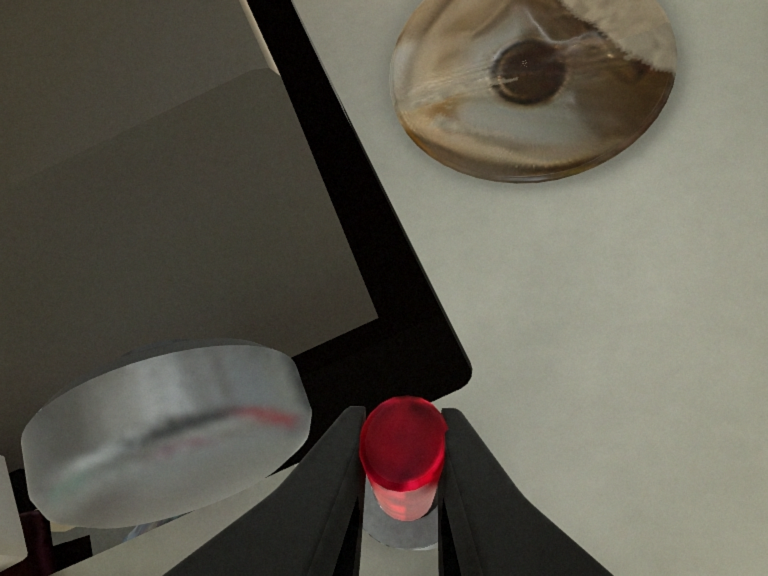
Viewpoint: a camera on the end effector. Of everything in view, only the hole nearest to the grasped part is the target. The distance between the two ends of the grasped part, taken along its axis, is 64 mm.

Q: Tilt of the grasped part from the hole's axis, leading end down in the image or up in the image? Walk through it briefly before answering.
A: Leading end at (405, 493)
50 mm back along its center line: (391, 456)
If it were straight, that would be at (352, 468)
The difference has a component of 11.5 px up in the image
At about 6.16 px/mm, that's 11.5 / 6.16 = 1.9 mm
Its rear end leans asin(1.9 / 50) = 2° that way, so its leading end points down in the image
Answer: Down
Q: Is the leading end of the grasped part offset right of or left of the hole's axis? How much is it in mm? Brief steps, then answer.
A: Leading end at (405, 493), hole at (406, 483)
Gap along the axis ≈ 6.9 mm
Pushed straight in, it lands at (409, 495)
Its miss has a component of 2.9 px right
Scale that way ≈ 4.0 px/mm
Offset = 2.9 / 4.0 = 0.7 mm
Answer: Right, 0.7 mm
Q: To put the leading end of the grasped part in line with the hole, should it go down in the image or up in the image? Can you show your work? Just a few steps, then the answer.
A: Leading end at (405, 493), hole at (406, 483)
Gap along the axis ≈ 6.9 mm
Pushed straight in, it lands at (409, 495)
Its miss has a component of 12.6 px down in the image
Scale that way ≈ 4.23 px/mm
Offset = 12.6 / 4.23 = 3.0 mm
Answer: Up
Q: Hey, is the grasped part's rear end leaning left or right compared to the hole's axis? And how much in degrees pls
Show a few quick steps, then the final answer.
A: Leading end at (405, 493)
50 mm back along its center line: (391, 456)
If it were straight, that would be at (352, 468)
The difference has a component of 37.9 px right
At about 5.86 px/mm, that's 37.9 / 5.86 = 6.5 mm
Its rear end leans asin(6.5 / 50) = 7° that way, so its leading end points left
Answer: Right, 7 degrees
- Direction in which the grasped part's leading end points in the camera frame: [0.07, 0.41, 0.91]
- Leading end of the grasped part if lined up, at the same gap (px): (401, 480)
